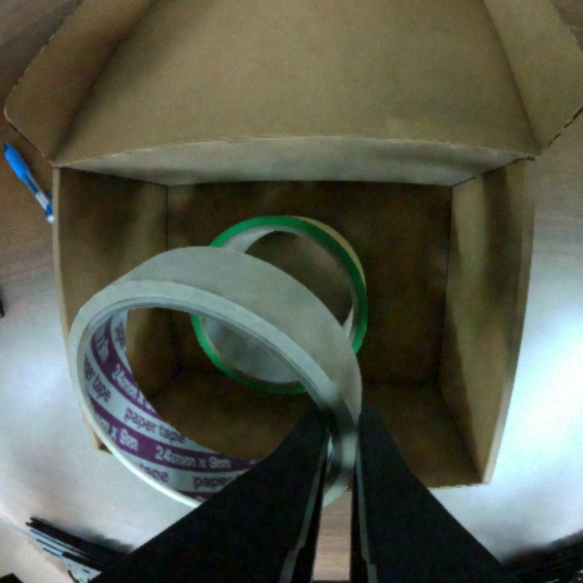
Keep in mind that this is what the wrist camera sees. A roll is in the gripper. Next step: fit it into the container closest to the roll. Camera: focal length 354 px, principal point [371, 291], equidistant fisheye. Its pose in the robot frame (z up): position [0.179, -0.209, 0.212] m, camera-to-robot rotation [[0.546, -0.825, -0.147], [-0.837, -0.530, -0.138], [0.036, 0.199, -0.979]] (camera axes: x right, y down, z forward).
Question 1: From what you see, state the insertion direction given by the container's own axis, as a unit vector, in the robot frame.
[0.00, 0.00, -1.00]

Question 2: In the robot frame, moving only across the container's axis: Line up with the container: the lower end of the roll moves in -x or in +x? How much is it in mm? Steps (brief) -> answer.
Move right ≈ 7.7 mm, along [0.55, -0.84, 0.00]
Move down in the image ≈ -10.8 mm, along [-0.84, -0.55, 0.00]
x: 7.7 × 0.55 + -10.8 × -0.84 = 13.3 mm
=> +x, 13.3 mm

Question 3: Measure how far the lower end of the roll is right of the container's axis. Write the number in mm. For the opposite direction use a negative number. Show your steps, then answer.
Leading end at [223, 381], container at [253, 337]
Gap along the axis ≈ 13.3 mm
Pushed straight in, it lands at [235, 365]
Its miss has a component of 20.5 px left
Scale that way ≈ 2.66 px/mm
Offset = 20.5 / 2.66 = 7.7 mm
=> -7.7

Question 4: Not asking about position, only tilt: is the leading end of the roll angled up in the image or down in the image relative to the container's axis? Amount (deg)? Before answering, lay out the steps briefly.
Leading end at [223, 381]
20 mm back along its center line: [200, 423]
If it were straight, that would be at [199, 412]
The difference has a component of 12.7 px down in the image
At about 3.12 px/mm, that's 12.7 / 3.12 = 4.1 mm
Its tail end leans asin(4.1 / 20) = 12° that way, so its leading end points up in the image
=> Up, 12°

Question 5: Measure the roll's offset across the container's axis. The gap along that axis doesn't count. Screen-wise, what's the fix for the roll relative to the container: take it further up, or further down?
Take it further up on the screen.

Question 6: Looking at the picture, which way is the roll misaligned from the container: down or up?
Down

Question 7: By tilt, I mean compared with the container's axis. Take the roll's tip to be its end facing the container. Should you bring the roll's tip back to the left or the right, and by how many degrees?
The left, 2°

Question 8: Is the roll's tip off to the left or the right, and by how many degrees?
The right, 2°

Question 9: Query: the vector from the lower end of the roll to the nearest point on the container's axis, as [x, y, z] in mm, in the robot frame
[13.2, -0.6, 0.0]
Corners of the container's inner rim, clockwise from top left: [58, 165], [527, 157], [481, 484], [97, 449]
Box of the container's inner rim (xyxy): [58, 157, 527, 484]
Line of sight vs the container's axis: 25°
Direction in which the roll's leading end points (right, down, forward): [0.00, -0.39, 0.92]
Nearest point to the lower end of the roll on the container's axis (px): [241, 351]
